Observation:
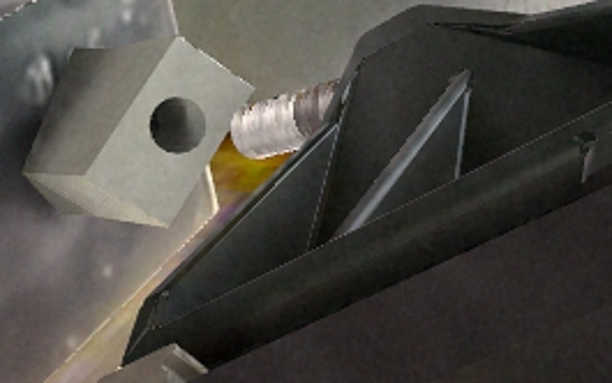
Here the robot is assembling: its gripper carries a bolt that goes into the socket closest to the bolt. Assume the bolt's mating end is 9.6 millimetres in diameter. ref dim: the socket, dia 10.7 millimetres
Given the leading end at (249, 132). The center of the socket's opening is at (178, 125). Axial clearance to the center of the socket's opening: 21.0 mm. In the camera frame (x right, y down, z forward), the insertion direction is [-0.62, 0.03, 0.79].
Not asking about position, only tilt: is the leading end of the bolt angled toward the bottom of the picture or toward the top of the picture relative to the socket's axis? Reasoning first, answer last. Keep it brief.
Leading end at (249, 132)
10 mm back along its center line: (286, 123)
If it were straight, that would be at (274, 132)
The difference has a component of 8.8 px toward the top of the picture
At about 5.87 px/mm, that's 8.8 / 5.87 = 1.5 mm
Its back end leans asin(1.5 / 10) = 9° that way, so its leading end points toward the bottom of the picture
Final answer: Down
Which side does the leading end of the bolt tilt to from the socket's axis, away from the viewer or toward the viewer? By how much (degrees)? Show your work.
Leading end at (249, 132)
10 mm back along its center line: (286, 123)
If it were straight, that would be at (274, 132)
The difference has a component of 14.3 px away from the viewer
At about 5.5 px/mm, that's 14.3 / 5.5 = 2.6 mm
Its back end leans asin(2.6 / 10) = 15° that way, so its leading end points toward the viewer
Final answer: Toward, 15 deg
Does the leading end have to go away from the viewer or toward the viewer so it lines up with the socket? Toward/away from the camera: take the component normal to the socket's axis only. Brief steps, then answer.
Leading end at (249, 132), socket at (178, 125)
Gap along the axis ≈ 21.0 mm
Pushed straight in, it lands at (204, 133)
Its miss has a component of 26.3 px away from the viewer
Scale that way ≈ 5.2 px/mm
Offset = 26.3 / 5.2 = 5.1 mm
Final answer: Toward
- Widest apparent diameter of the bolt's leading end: 55 px
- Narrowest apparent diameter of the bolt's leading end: 44 px
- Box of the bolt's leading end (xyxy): [226, 105, 272, 160]
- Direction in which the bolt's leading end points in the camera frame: [-0.79, 0.19, 0.58]
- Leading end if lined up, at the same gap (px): (221, 123)
